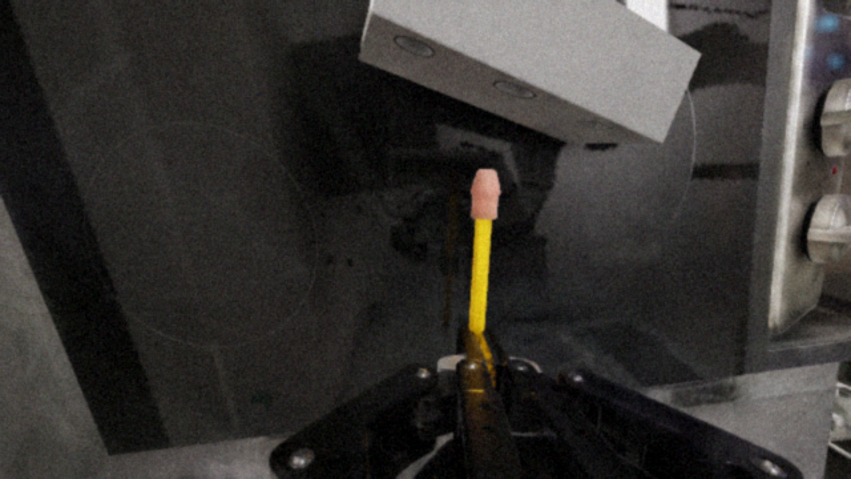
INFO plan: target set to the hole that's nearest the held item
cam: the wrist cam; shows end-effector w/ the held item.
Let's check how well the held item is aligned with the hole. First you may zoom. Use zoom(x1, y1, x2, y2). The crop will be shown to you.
zoom(330, 0, 630, 300)
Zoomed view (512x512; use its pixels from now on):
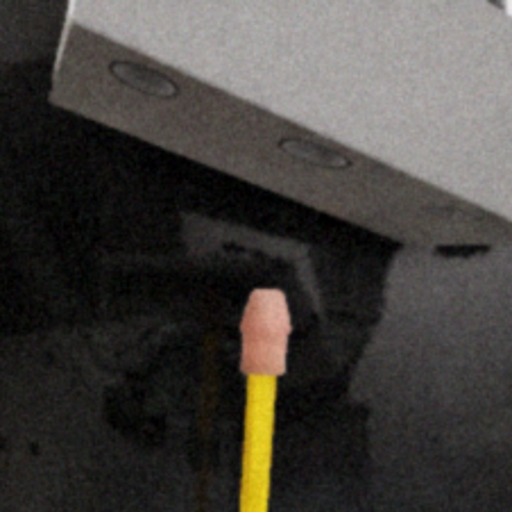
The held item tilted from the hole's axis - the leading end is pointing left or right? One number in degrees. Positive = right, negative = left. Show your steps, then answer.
Leading end at (267, 289)
50 mm back along its center line: (256, 471)
If it were straight, that would be at (211, 461)
The difference has a component of 45.3 px right
At about 3.55 px/mm, that's 45.3 / 3.55 = 12.8 mm
Its back end leans asin(12.8 / 50) = 15° that way, so its leading end points left
Final answer: -15
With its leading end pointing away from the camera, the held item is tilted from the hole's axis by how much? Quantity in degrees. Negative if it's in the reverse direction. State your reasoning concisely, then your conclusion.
If it were straight, the held item would be seen about 87° from end-on
It's seen about 87° from end-on
Its back end leans 87 - 87 = 0°
Final answer: 0
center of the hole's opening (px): (314, 154)
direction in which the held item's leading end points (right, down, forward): [0.04, -0.99, -0.16]
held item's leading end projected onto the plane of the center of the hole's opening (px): (312, 154)
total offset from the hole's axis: 0.5 mm
